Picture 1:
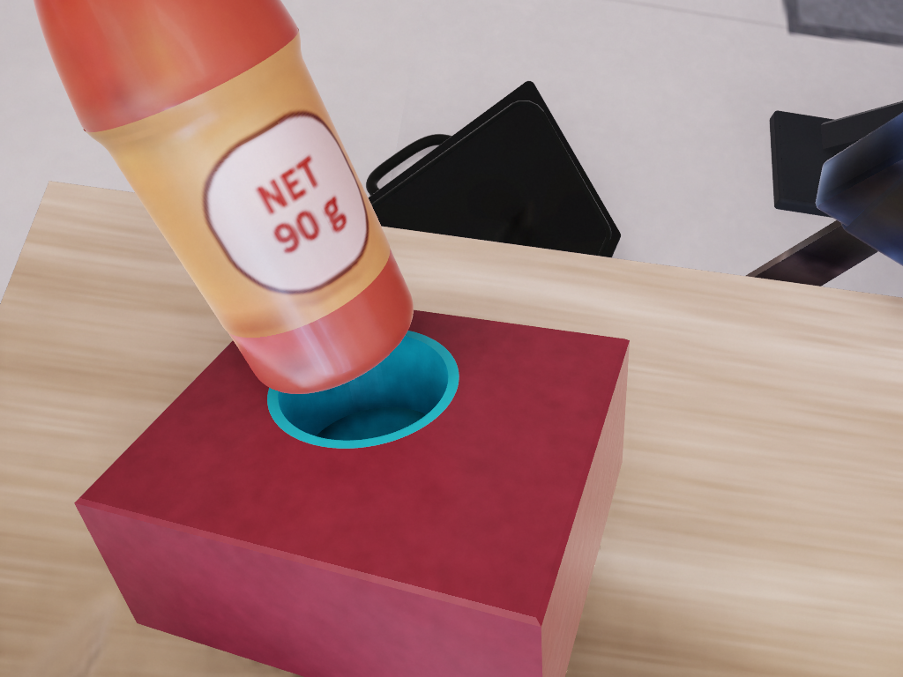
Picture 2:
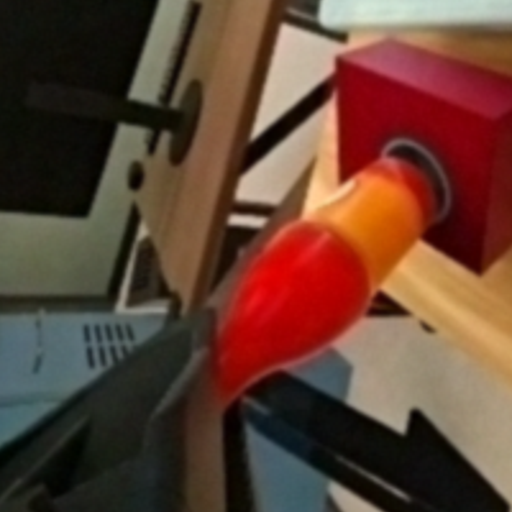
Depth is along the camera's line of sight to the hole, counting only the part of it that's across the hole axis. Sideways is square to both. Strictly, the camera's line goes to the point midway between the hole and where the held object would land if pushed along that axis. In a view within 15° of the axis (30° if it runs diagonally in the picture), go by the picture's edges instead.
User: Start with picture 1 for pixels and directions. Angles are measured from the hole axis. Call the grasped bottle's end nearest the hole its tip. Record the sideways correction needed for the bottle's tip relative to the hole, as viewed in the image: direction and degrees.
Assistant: Left, 15°

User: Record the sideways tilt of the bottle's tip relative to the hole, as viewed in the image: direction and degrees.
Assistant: Right, 15°

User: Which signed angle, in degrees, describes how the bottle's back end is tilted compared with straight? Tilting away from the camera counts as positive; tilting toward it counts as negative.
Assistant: +4°

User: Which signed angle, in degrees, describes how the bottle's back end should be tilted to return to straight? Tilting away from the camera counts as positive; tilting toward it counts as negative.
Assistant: -4°

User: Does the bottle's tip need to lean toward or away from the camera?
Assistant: It needs to lean away from the camera.

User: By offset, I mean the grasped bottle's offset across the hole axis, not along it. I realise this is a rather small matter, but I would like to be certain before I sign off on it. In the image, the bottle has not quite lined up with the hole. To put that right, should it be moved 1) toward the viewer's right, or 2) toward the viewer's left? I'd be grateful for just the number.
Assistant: 1
